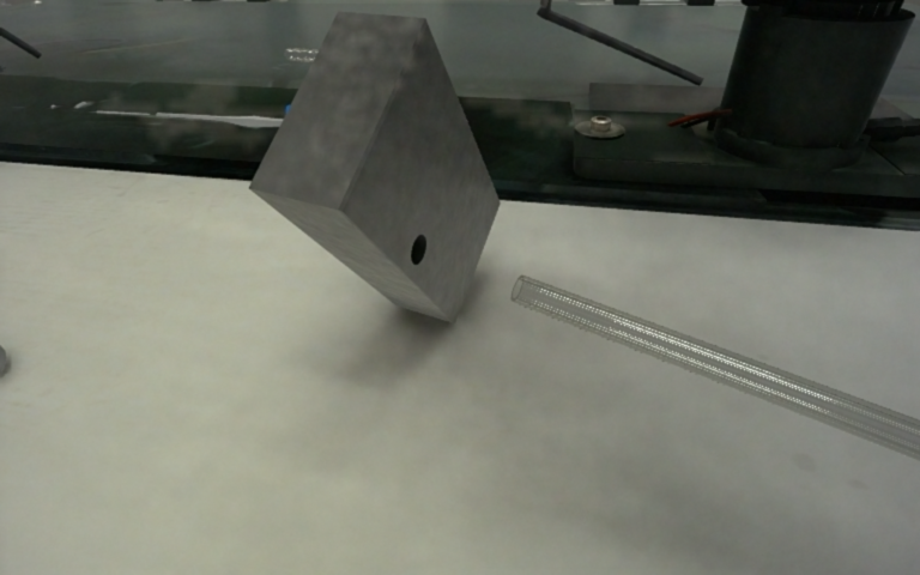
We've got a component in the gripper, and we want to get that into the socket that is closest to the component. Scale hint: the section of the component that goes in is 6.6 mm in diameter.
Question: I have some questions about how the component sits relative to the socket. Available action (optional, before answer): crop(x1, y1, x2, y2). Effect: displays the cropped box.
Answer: crop(300, 20, 700, 420)
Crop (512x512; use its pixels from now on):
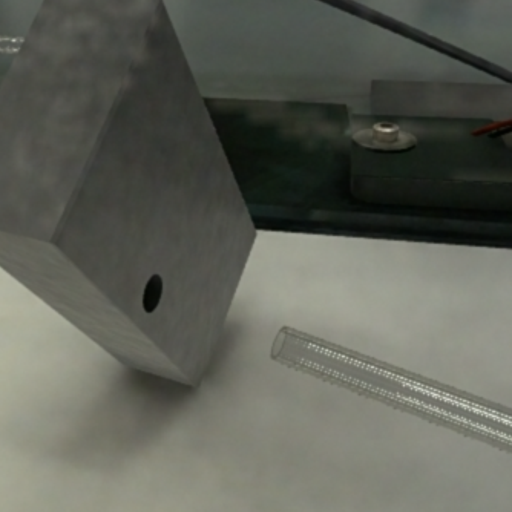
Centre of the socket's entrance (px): (152, 293)
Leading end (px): (278, 343)
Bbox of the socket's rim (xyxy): [142, 274, 162, 313]
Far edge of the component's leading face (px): (284, 344)
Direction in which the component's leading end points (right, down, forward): [-0.86, -0.34, 0.38]
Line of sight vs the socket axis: 64 degrees
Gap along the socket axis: 30.2 mm
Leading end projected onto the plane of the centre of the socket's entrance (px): (132, 303)

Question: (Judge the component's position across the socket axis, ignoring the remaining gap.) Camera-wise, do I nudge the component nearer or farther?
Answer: farther

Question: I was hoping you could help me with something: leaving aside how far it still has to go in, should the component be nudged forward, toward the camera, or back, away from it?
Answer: back

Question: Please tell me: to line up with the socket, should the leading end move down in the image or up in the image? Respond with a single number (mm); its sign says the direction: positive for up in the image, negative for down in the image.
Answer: 3.0

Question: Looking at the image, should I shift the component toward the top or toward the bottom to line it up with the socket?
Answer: Shift it toward the top of the image.

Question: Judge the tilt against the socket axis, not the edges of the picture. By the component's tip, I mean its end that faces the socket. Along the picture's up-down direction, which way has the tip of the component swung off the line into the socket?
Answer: Upward
